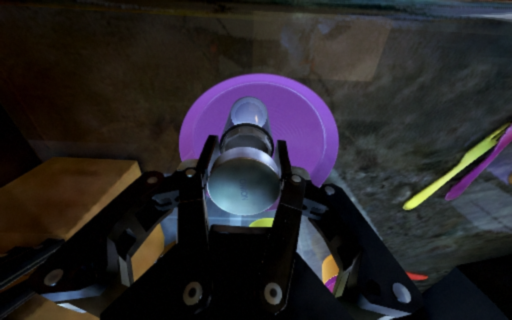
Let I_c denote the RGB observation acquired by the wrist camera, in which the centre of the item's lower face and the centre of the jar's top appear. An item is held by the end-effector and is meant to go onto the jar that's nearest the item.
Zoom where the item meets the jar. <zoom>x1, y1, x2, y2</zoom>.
<zoom>180, 100, 310, 230</zoom>
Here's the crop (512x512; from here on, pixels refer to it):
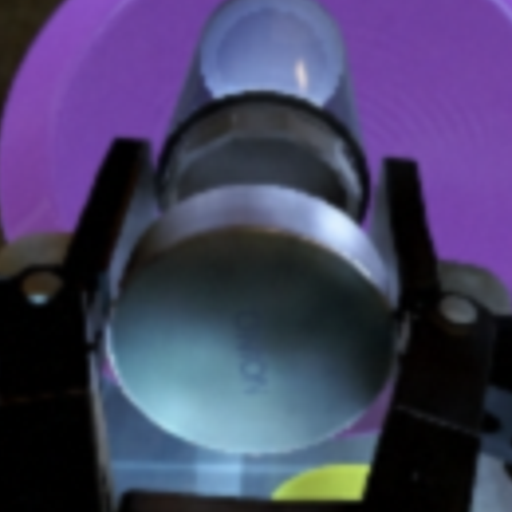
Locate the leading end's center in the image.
[255, 303]
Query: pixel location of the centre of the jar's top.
[260, 220]
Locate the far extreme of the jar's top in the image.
[255, 298]
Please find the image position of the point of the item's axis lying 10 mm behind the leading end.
[252, 341]
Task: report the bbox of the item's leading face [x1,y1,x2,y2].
[122, 184, 388, 403]
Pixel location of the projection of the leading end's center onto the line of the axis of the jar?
[255, 292]
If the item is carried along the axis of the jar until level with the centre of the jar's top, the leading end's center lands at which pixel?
[260, 230]
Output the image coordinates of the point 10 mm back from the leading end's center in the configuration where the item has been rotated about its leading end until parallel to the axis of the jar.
[253, 344]
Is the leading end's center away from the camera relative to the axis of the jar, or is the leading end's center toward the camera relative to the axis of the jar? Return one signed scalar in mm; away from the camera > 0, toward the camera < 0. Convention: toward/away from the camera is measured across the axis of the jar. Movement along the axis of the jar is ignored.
+2.2
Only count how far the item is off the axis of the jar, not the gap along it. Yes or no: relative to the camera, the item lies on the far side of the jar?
Yes
